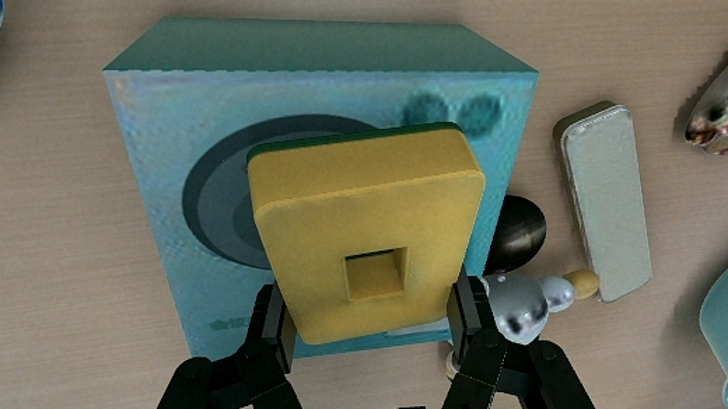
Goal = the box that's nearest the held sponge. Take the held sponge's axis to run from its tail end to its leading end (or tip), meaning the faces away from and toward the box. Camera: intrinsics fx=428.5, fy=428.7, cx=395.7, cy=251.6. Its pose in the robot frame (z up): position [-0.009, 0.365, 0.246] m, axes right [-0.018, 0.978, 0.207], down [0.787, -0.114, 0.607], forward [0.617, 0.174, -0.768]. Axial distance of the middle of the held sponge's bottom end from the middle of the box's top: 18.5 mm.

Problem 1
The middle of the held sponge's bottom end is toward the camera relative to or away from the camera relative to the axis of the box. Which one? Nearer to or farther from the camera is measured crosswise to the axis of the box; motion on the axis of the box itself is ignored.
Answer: Toward

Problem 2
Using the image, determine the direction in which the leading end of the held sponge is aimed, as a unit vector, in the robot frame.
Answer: [-0.33, -0.03, -0.94]

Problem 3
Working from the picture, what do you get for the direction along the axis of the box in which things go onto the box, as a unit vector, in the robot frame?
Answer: [0.00, 0.00, -1.00]

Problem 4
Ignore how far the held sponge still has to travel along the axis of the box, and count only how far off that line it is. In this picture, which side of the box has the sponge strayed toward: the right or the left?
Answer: It has strayed toward the right.

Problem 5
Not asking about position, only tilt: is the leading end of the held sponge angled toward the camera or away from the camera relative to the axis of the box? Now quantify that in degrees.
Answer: Toward, 19°

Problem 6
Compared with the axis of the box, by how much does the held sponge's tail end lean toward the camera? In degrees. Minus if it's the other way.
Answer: -19

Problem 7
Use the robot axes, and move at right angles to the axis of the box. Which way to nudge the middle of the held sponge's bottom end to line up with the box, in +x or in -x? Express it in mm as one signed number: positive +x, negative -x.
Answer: 21

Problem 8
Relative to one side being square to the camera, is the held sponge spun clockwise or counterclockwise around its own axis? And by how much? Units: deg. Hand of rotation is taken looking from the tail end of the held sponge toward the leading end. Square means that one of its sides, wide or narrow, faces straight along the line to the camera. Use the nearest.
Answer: Clockwise, 5°

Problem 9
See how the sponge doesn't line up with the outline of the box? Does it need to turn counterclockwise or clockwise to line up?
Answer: clockwise

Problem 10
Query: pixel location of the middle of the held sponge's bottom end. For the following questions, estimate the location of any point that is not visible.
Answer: (363, 228)

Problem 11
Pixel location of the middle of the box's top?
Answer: (340, 244)

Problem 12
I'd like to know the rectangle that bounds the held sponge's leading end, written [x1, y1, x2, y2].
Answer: [240, 115, 466, 300]

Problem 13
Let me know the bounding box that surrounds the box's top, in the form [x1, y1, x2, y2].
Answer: [89, 66, 538, 371]

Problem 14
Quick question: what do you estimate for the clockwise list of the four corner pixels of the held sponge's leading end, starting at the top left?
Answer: (240, 144), (466, 115), (432, 275), (298, 300)

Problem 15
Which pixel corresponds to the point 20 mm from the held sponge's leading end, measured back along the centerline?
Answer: (373, 272)

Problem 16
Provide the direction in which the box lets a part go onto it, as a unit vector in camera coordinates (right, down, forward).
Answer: [-0.21, -0.61, 0.77]

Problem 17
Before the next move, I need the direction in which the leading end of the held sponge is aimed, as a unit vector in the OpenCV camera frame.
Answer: [-0.22, -0.83, 0.52]

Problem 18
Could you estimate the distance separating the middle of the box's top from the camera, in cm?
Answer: 19.5 cm

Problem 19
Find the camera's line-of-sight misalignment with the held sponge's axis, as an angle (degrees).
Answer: 55°

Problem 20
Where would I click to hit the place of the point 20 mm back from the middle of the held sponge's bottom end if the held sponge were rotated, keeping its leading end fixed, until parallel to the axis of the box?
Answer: (372, 260)

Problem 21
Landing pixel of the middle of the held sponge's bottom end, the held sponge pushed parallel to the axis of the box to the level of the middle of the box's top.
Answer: (357, 203)

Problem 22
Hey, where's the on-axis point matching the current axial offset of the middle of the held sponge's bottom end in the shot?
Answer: (345, 271)
